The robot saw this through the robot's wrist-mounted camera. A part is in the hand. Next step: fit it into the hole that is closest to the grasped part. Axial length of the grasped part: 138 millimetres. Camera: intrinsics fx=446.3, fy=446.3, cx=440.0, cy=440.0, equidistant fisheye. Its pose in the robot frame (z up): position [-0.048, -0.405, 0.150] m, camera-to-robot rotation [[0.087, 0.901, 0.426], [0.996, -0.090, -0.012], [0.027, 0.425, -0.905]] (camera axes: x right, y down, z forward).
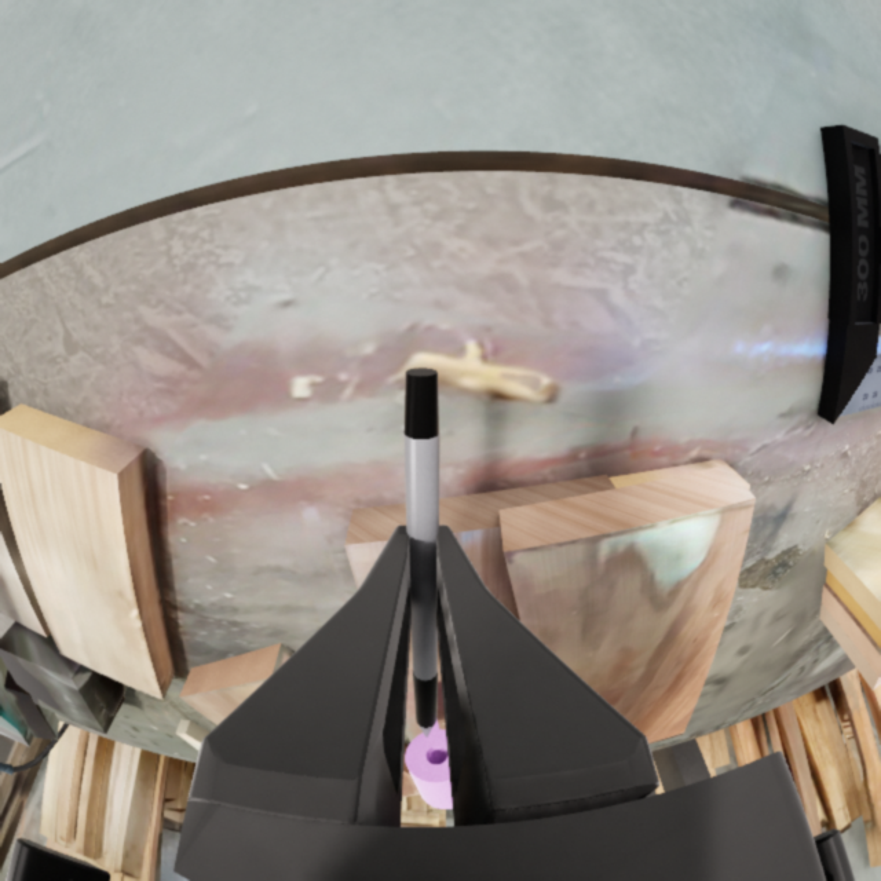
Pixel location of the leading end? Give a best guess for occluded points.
(426, 736)

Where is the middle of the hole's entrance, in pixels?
(436, 755)

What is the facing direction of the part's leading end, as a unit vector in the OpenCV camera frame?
[-0.01, 0.91, 0.41]

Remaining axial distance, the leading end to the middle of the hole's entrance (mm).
19.1 mm

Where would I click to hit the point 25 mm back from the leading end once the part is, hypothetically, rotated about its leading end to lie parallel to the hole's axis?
(416, 705)

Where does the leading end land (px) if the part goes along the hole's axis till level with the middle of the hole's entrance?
(433, 755)

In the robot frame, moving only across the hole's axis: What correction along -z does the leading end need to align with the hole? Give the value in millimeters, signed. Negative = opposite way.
0.0

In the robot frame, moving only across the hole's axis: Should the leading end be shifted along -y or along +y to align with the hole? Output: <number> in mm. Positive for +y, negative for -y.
1.6

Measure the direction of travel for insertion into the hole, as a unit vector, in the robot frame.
[1.00, 0.03, 0.00]

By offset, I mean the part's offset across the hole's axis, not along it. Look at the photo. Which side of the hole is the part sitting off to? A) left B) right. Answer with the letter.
A

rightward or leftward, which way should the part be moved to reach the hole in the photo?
rightward

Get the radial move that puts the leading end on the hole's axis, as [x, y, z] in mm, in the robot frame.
[0.0, 1.6, 0.0]

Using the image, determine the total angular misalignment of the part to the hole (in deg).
7.2
